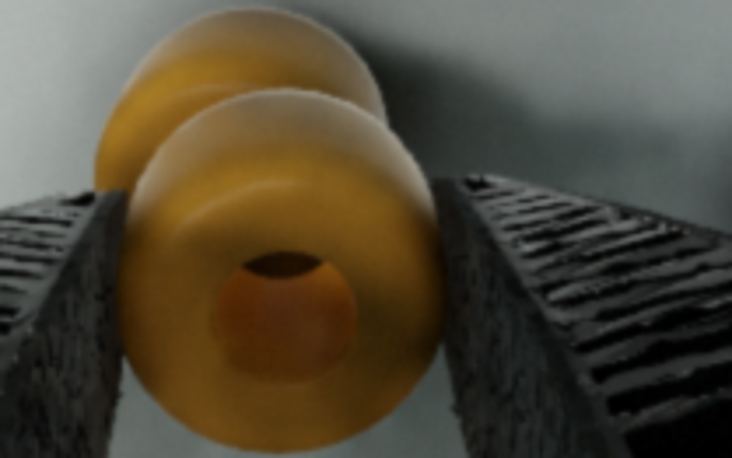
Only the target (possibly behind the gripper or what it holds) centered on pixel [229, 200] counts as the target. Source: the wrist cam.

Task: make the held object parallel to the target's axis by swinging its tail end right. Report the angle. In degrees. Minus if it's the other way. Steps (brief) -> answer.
Leading end at (281, 219)
10 mm back along its center line: (283, 268)
If it were straight, that would be at (264, 272)
The difference has a component of 16.1 px right
At about 11.53 px/mm, that's 16.1 / 11.53 = 1.4 mm
Its tail end leans asin(1.4 / 10) = 8° that way, so its leading end points left
Final answer: -8
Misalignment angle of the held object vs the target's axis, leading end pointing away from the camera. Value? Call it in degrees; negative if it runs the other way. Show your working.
Leading end at (281, 219)
10 mm back along its center line: (283, 268)
If it were straight, that would be at (264, 272)
The difference has a component of 8.5 px towards the camera
At about 10.25 px/mm, that's 8.5 / 10.25 = 0.8 mm
Its tail end leans asin(0.8 / 10) = 5° that way, so its leading end points away from the camera
Final answer: 5
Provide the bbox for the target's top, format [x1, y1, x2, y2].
[93, 73, 365, 321]
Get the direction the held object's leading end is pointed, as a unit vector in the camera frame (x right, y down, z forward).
[-0.12, -0.26, 0.96]
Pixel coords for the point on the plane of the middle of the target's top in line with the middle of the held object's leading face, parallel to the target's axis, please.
(286, 204)
